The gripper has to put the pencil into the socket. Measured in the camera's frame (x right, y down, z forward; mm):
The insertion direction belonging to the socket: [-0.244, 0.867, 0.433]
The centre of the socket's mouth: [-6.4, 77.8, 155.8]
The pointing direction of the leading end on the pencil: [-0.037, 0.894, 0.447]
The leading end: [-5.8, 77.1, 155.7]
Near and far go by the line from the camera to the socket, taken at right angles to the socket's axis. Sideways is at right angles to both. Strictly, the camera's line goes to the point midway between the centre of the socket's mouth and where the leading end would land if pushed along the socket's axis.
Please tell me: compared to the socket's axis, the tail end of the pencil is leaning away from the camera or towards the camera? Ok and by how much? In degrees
3° towards
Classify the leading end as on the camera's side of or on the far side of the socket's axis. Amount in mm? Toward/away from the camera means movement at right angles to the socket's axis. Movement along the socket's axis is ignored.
0.3 mm to the far side
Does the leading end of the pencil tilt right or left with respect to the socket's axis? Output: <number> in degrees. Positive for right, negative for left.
+12
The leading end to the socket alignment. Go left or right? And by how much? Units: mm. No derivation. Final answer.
0.3 mm left
